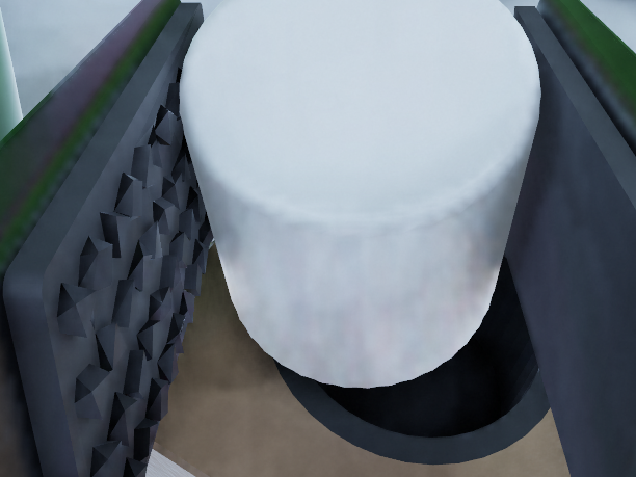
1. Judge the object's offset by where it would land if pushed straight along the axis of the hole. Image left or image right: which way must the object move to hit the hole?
Image right

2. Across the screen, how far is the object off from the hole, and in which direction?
8.3 mm to the left

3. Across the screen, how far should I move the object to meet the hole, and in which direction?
8.3 mm to the right

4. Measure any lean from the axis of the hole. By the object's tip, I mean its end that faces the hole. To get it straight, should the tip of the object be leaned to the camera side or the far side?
Lean it 9° to the camera side.

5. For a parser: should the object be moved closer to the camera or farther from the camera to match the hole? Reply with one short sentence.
It should be moved farther from the camera.

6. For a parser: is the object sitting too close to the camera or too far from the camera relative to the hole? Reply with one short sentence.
It is too close to the camera.

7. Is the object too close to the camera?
Yes.

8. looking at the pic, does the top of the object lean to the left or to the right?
left

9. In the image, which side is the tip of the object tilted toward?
Right

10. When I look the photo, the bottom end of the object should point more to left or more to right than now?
left
